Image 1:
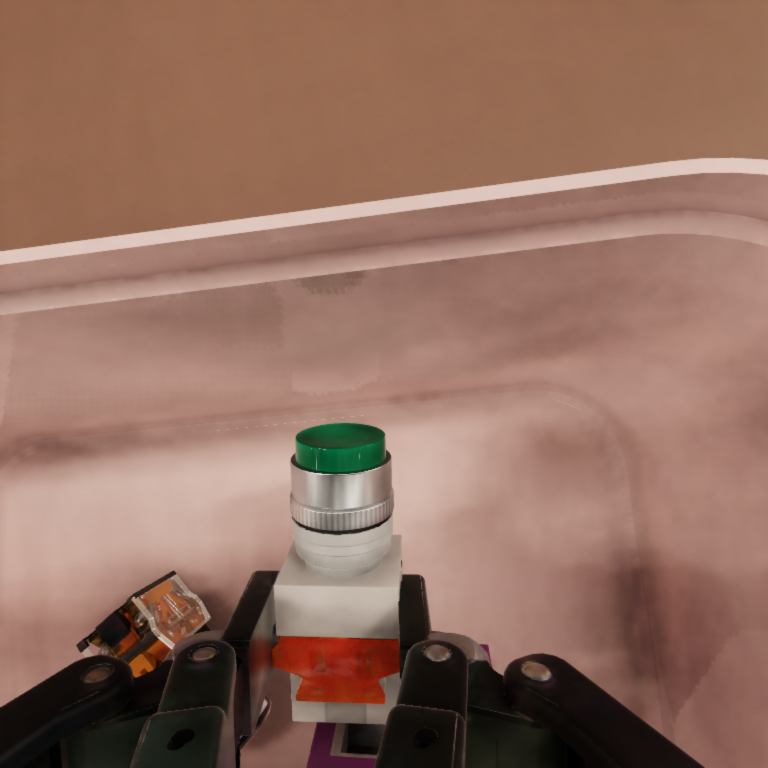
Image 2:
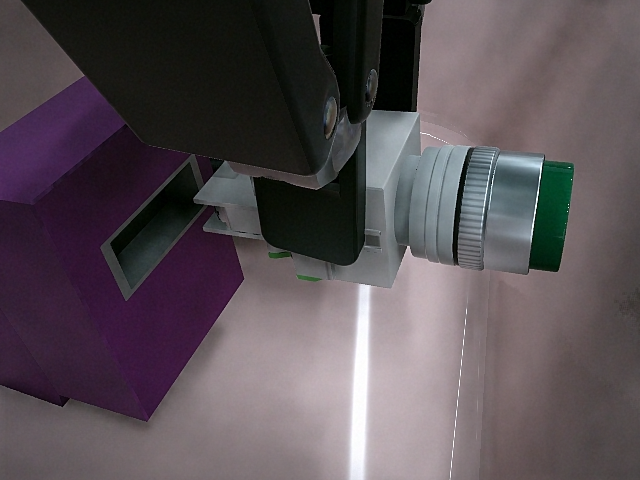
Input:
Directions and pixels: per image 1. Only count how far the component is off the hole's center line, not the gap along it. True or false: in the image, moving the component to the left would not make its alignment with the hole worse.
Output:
False

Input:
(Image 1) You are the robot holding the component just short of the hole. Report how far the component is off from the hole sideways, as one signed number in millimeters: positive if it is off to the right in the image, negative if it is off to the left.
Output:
-15.7 mm

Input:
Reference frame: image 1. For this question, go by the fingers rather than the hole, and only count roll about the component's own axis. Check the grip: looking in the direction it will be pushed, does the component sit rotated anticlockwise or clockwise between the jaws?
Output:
It sits rotated clockwise between the jaws.

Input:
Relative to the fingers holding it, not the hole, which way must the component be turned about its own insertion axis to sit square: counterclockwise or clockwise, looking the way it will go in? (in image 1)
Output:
Counterclockwise

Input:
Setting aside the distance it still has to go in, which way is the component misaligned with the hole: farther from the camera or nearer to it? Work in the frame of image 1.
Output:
Nearer

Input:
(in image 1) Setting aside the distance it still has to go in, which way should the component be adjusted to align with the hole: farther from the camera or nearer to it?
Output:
Farther
